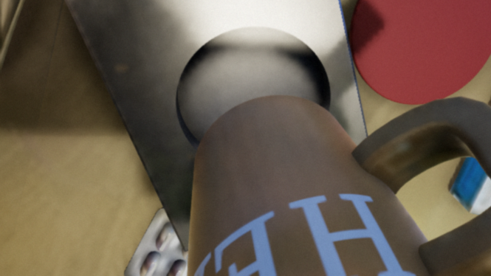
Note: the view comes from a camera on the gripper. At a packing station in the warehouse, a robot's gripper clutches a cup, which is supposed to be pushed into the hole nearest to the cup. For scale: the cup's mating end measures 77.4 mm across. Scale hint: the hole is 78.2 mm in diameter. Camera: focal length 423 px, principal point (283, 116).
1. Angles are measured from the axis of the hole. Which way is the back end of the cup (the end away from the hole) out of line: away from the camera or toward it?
Away from the camera
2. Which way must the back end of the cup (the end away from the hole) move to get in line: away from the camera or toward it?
Toward it
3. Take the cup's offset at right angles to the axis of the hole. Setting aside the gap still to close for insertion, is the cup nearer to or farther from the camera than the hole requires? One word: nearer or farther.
farther
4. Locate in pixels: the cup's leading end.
(271, 158)
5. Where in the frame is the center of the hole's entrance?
(255, 104)
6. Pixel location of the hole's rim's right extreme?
(329, 82)
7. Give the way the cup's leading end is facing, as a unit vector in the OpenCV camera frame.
[-0.21, -0.53, 0.82]
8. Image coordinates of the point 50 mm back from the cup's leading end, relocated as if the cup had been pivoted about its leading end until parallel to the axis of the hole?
(288, 217)
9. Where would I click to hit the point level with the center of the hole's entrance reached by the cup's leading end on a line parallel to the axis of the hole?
(267, 146)
